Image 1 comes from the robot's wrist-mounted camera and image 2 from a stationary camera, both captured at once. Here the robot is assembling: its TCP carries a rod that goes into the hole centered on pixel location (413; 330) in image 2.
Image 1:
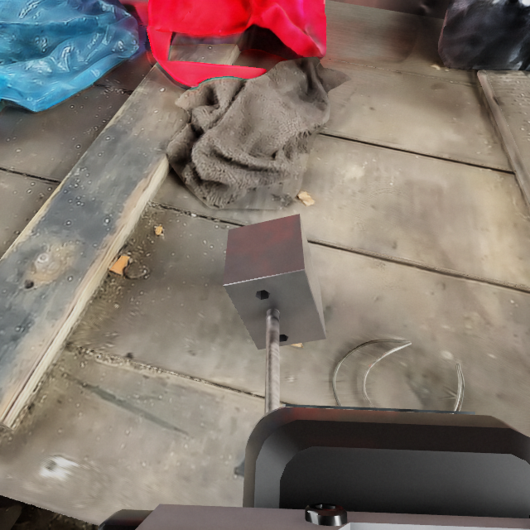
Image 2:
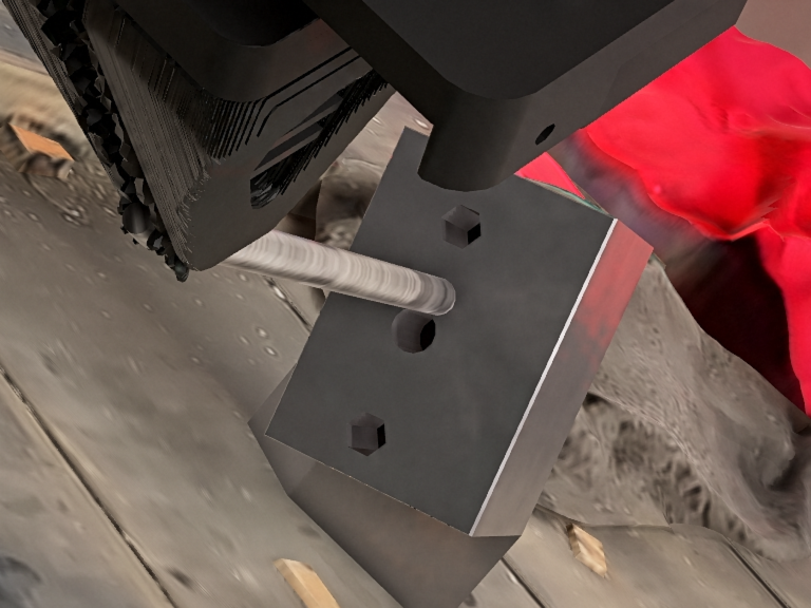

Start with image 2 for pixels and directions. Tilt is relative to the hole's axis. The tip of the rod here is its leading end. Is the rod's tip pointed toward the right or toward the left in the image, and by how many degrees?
Toward the right, 3°

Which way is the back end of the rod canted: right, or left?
It's canted left.

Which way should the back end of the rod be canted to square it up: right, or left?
It should be canted right.

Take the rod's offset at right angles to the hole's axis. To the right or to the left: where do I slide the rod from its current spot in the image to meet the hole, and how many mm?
To the left, 5.0 mm

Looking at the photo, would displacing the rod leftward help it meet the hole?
Yes

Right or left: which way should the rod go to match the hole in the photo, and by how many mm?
Left, 5.0 mm

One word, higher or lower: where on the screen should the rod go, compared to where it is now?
lower
